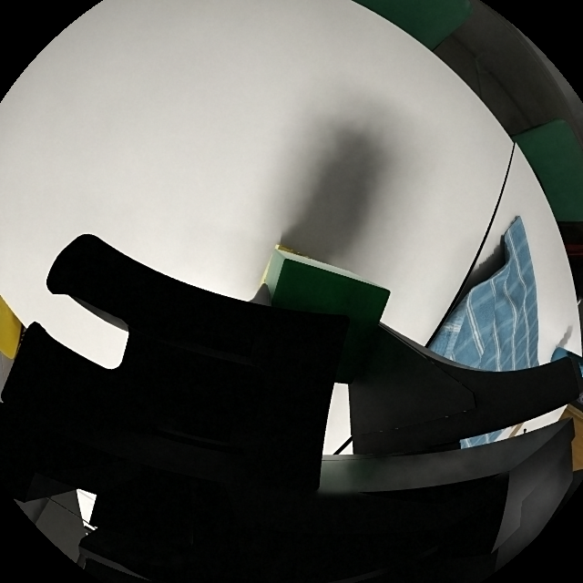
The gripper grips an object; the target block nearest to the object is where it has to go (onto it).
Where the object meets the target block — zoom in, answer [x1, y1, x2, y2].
[220, 220, 390, 390]
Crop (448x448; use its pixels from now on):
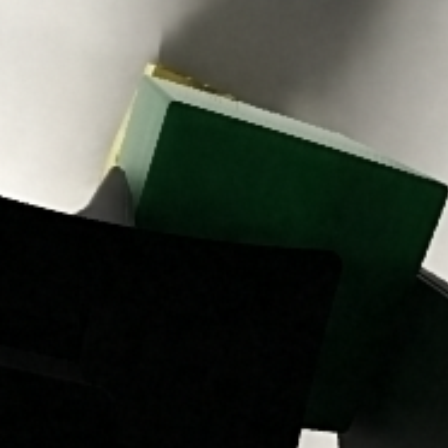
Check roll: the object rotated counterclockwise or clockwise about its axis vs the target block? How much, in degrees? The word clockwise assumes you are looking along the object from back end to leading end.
counterclockwise, 7°
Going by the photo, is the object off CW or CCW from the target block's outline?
It's off 7° CCW.
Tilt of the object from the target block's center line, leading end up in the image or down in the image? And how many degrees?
up, 3°
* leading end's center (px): (214, 206)
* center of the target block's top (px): (197, 167)
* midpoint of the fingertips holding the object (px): (229, 211)
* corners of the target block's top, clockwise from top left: (156, 62), (299, 126), (235, 266), (93, 210)
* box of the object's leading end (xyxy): [83, 72, 343, 321]
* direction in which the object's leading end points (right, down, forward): [-0.15, -0.25, 0.96]
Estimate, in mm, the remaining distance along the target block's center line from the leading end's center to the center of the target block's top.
Unclear when looking along the axis: probably 43 to 64 mm. A side view would help.
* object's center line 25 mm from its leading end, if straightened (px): (234, 235)
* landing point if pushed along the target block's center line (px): (187, 168)
